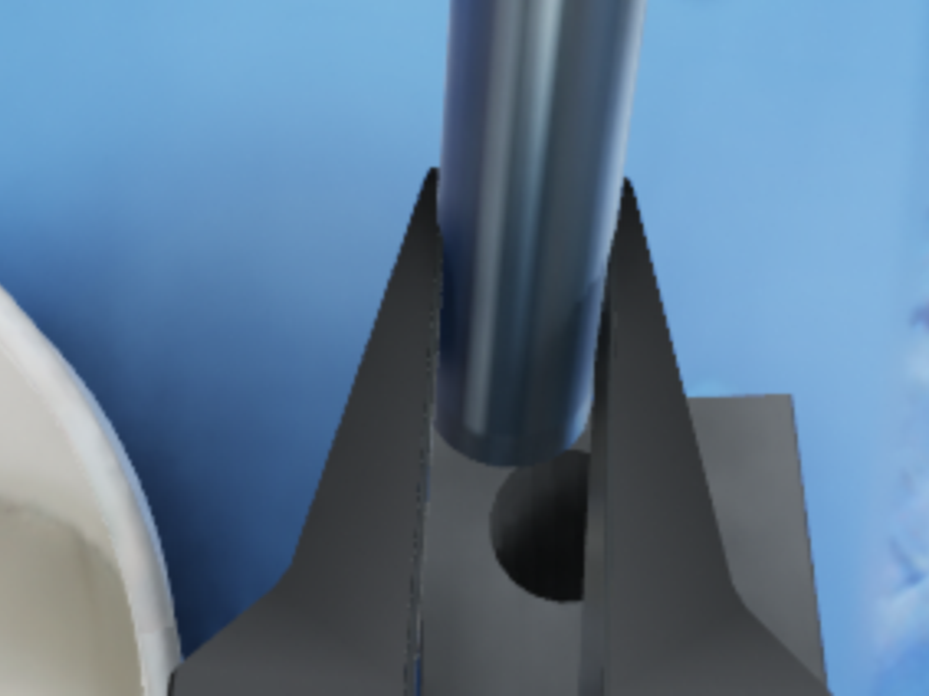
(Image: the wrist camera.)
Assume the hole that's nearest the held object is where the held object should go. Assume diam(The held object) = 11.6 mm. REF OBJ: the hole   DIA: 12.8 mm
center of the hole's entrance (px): (567, 524)
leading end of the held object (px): (508, 397)
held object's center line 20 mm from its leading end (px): (527, 202)
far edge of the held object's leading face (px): (506, 330)
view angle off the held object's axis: 37 degrees
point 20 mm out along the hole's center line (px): (566, 421)
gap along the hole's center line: 28 mm
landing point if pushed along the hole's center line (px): (517, 543)

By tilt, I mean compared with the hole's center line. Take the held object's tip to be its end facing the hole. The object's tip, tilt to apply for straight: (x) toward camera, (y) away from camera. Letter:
y

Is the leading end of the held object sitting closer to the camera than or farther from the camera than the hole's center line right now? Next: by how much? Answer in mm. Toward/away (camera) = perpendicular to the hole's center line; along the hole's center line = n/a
1 mm closer

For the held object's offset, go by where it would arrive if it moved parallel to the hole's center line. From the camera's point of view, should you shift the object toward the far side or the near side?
The far side

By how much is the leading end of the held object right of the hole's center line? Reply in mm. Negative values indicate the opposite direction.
-4

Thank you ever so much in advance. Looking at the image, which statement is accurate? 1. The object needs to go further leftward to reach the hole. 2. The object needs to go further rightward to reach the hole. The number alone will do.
2

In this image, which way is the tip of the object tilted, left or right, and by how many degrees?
Left, 5 degrees

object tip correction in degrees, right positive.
5
